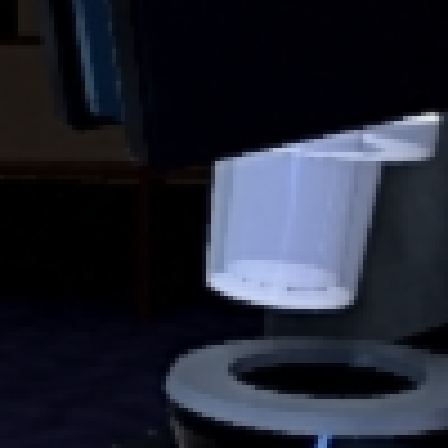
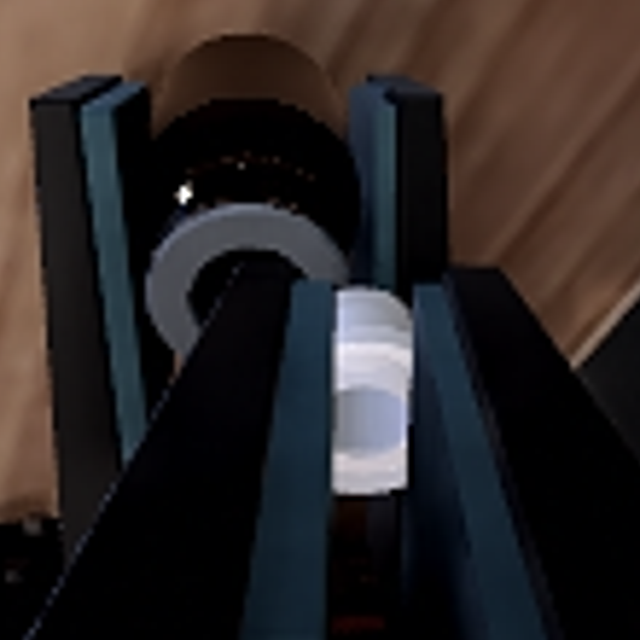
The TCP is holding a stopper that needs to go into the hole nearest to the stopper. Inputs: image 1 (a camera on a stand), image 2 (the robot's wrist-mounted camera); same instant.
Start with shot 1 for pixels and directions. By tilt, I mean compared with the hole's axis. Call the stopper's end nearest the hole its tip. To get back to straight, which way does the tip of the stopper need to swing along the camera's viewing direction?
Toward the camera
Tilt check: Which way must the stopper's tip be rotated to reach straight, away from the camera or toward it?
The tip must be rotated 3° toward the camera.
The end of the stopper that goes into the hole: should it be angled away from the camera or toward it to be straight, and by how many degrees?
Toward the camera, 3°
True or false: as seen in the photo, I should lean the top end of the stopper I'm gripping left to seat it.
True
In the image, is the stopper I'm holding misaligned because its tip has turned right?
No
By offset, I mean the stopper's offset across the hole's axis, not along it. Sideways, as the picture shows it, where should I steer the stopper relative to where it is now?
Further right
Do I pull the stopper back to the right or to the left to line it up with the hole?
right
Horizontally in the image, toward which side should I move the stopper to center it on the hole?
The right.
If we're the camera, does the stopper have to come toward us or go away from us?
toward us
